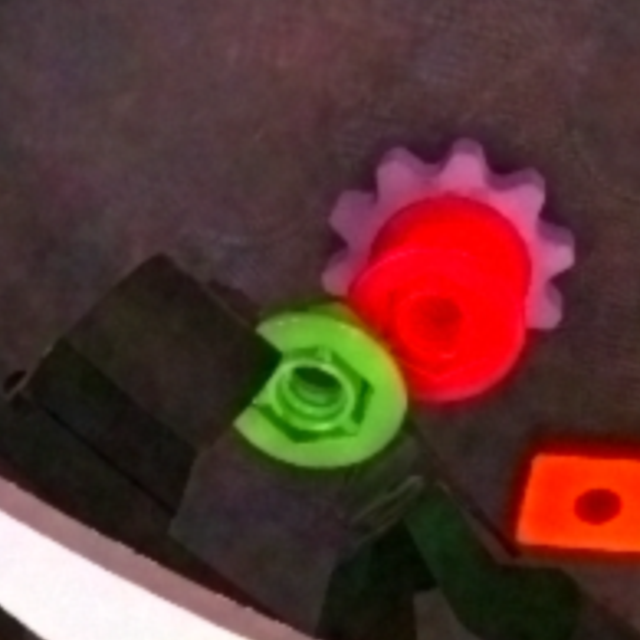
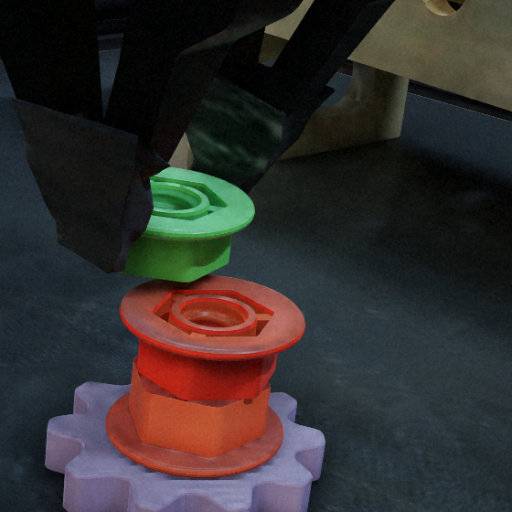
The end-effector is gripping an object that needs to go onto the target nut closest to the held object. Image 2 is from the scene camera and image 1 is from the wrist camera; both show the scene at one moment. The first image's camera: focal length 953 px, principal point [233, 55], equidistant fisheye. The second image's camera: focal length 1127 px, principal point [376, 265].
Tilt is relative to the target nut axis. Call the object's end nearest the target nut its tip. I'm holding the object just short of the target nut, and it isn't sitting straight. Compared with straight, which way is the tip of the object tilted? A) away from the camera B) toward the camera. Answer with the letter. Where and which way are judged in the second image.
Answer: A

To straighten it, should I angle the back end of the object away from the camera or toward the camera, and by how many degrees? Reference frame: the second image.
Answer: Away from the camera, 2 degrees

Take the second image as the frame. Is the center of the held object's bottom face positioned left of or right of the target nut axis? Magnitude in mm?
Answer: left, 11.1 mm

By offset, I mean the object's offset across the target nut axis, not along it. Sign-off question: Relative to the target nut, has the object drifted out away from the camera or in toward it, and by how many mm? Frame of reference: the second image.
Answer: Out away from the camera, 18.7 mm

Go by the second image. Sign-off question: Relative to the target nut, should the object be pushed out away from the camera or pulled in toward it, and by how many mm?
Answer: In toward the camera, 18.7 mm
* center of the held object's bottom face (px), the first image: [323, 359]
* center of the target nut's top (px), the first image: [432, 328]
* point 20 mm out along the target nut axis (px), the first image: [417, 389]
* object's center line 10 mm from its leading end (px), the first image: [313, 388]
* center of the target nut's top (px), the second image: [214, 309]
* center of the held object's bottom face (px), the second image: [162, 253]
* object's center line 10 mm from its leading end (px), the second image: [166, 208]
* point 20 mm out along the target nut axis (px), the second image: [225, 210]
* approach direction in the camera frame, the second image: [-0.16, 0.92, 0.36]
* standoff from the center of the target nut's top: 2.5 mm
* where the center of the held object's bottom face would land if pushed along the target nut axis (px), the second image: [161, 265]
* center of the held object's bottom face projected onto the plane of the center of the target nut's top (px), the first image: [325, 352]

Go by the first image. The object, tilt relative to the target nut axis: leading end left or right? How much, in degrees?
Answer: left, 2°

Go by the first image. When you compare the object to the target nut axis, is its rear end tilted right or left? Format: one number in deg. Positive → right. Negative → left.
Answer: +2
